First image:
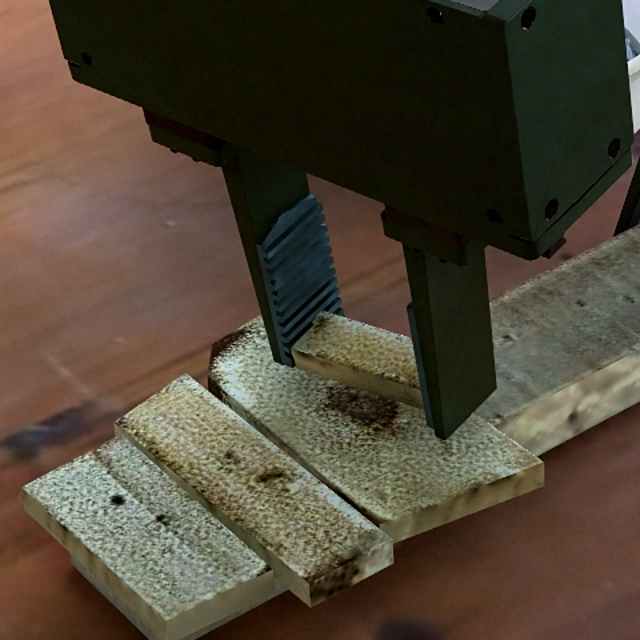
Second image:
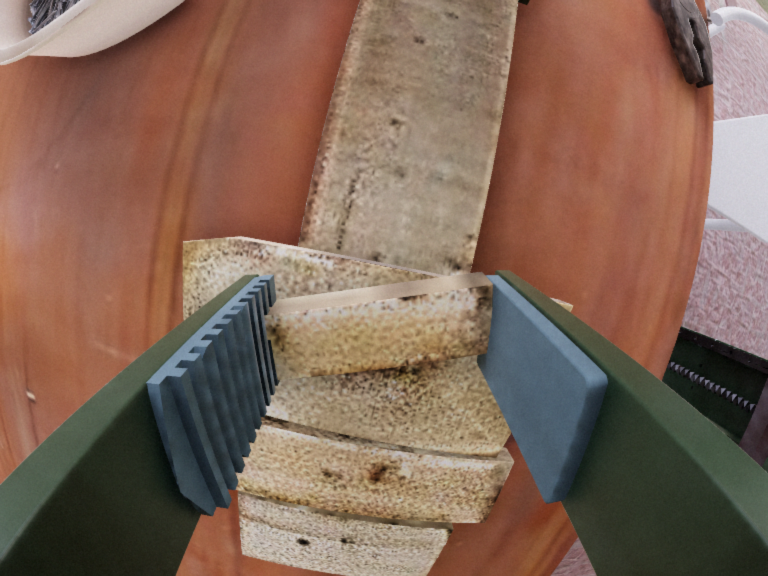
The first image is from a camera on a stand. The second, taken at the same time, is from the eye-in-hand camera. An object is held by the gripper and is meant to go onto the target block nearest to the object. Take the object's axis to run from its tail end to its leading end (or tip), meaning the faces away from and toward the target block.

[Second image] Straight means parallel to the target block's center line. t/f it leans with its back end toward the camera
false
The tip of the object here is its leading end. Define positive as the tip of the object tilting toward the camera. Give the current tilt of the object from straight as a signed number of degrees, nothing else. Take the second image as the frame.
11
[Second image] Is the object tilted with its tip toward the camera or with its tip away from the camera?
It's tilted 11° with its tip toward the camera.
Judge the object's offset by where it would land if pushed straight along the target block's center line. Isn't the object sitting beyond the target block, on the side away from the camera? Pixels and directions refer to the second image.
No
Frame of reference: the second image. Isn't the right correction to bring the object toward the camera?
No
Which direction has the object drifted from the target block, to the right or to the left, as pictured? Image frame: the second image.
It has drifted to the right.
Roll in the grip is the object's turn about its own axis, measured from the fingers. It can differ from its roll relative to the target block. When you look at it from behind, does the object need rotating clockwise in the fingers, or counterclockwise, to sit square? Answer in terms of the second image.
clockwise
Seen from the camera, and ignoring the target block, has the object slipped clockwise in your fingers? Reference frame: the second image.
No
